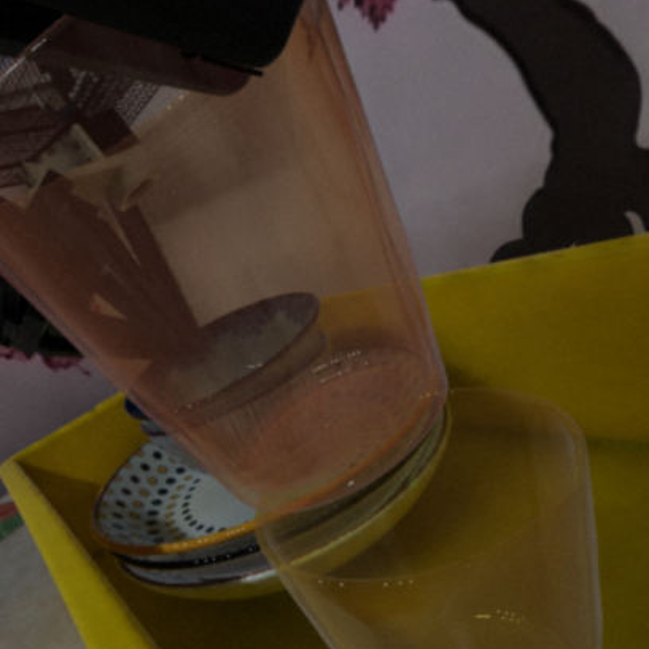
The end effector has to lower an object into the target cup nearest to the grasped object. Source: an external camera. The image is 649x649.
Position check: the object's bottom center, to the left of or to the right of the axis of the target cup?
Left

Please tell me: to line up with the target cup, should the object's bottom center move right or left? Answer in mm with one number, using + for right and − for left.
12

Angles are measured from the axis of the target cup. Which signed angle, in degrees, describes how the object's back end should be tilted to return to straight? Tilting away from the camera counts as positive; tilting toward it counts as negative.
+4°

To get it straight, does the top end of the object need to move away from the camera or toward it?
Away

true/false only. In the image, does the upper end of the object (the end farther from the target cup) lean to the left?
true

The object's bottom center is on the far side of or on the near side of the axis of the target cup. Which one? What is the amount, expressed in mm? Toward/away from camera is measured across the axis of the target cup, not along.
Far side, 4 mm

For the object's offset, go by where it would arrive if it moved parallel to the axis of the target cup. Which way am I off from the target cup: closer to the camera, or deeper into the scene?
Deeper into the scene.
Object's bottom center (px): (334, 429)
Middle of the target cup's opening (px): (397, 466)
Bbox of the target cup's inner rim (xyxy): [260, 390, 574, 577]
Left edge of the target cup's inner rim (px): (259, 517)
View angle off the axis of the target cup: 59 deg
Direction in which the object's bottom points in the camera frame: [0.54, 0.76, 0.35]
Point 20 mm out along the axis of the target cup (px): (372, 401)
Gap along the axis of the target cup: 15 mm
